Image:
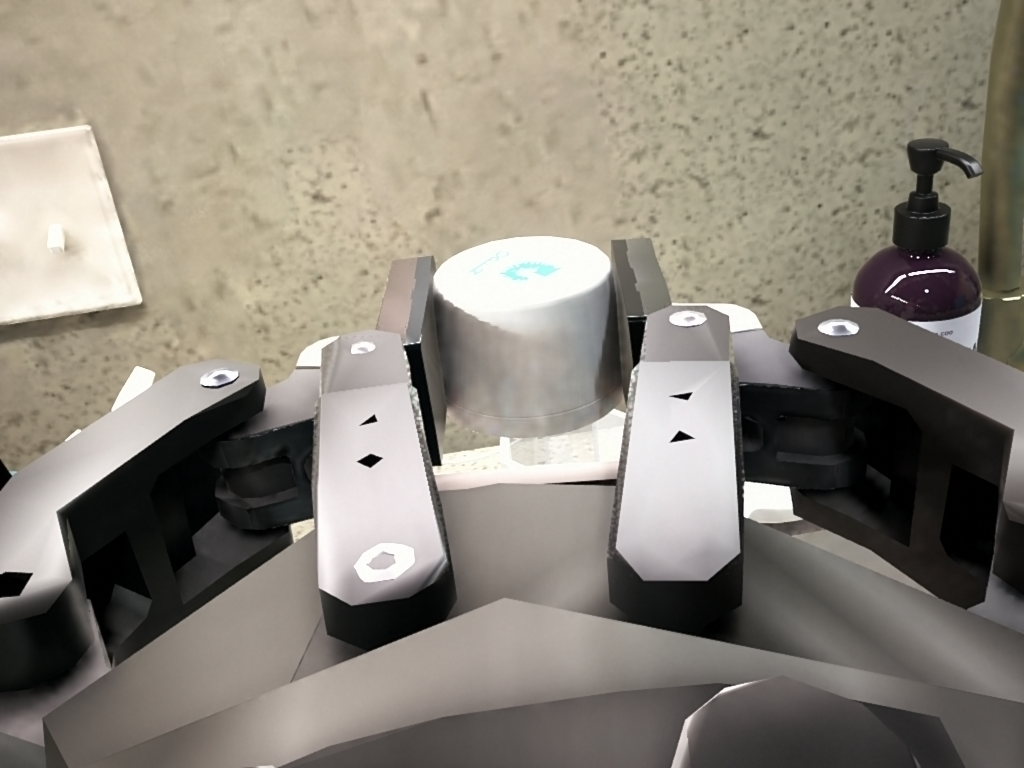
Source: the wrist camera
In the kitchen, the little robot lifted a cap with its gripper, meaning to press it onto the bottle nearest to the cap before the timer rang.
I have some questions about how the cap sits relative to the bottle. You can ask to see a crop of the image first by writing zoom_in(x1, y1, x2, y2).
zoom_in(420, 280, 740, 600)
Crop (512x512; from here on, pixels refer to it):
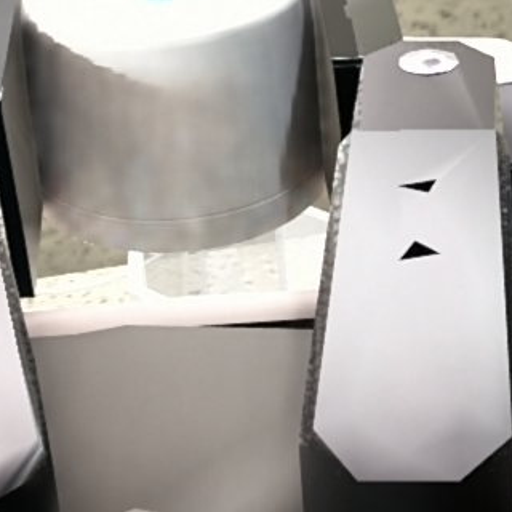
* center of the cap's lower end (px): x=181, y=176
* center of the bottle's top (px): x=242, y=255
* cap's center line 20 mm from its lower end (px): x=164, y=9
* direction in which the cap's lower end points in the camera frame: [0.10, 0.87, 0.48]
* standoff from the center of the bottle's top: 0.0097 m
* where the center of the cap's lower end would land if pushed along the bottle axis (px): x=189, y=252

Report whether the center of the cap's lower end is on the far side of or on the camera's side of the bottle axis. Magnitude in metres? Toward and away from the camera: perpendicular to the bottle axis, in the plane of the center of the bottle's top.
far side, 0.0018 m

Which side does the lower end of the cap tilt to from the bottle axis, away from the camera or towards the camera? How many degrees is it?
away, 0.6°
